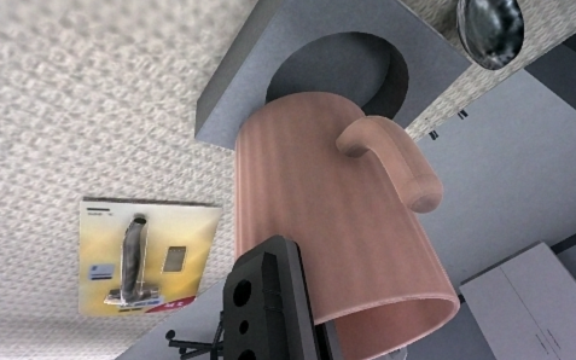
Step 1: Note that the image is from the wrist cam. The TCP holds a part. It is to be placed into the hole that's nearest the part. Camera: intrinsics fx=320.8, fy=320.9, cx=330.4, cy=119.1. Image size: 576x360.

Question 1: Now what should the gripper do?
Shift the part 25.7 mm right and 19.9 mm towards the camera. Then push it straight in.
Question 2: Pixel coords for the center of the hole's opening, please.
(339, 100)
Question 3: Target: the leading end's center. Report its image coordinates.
(304, 142)
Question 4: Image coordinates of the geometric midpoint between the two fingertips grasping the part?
(276, 275)
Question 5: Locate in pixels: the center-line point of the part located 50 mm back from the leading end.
(323, 222)
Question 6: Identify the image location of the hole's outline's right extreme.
(409, 75)
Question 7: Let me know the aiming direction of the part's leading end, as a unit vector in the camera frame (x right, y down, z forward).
[-0.23, -0.67, 0.70]
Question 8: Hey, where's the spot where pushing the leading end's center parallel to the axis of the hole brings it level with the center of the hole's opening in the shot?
(303, 141)
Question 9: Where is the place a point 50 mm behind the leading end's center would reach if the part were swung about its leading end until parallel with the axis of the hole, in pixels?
(326, 221)
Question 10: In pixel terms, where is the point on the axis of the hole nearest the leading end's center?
(340, 101)
